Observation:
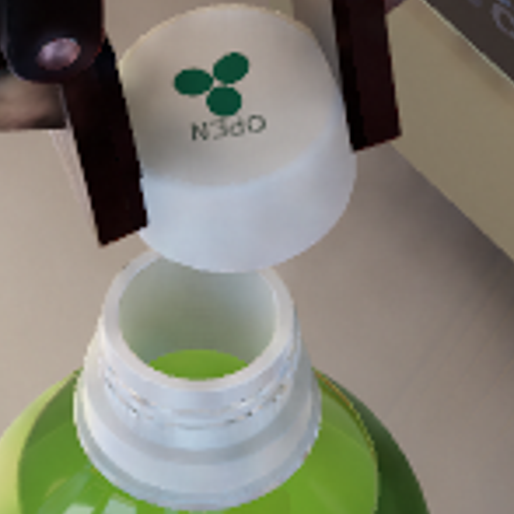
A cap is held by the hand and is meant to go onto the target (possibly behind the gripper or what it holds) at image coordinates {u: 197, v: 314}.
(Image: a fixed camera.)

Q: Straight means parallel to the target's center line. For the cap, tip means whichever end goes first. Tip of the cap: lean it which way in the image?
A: Left
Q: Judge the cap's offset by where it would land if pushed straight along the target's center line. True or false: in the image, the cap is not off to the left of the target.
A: True
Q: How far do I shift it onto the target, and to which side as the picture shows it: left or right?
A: 4.9 mm to the left
